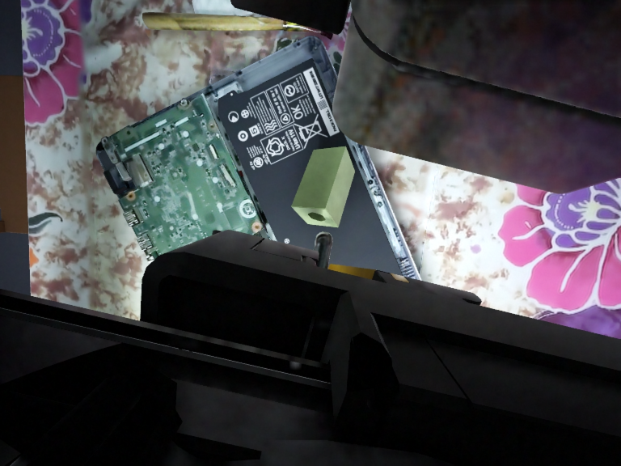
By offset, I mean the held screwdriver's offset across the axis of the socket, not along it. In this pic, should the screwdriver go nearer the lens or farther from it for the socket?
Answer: Farther

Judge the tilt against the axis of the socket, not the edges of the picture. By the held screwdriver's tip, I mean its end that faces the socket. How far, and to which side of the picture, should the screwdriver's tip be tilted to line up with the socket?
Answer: 5.5° to the right

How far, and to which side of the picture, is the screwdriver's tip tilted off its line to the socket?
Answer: 5.5° to the left

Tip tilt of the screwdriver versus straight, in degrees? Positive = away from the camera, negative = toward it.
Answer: +6.0°

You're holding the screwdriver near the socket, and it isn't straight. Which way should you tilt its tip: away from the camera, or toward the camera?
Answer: toward

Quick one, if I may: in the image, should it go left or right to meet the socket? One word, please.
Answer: left
